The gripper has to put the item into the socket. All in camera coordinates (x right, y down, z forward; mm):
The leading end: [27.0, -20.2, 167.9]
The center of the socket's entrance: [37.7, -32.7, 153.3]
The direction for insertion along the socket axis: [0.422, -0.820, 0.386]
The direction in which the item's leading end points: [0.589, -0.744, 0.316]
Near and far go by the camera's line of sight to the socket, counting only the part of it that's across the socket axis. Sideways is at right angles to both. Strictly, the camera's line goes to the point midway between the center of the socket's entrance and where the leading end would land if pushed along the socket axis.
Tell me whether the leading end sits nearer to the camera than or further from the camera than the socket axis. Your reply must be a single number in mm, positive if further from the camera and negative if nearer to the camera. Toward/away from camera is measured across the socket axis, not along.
19.0
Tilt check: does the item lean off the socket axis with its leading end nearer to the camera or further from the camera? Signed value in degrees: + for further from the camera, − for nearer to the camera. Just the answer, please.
-3
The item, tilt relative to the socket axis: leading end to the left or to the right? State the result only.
right
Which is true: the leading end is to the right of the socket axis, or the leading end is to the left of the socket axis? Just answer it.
left
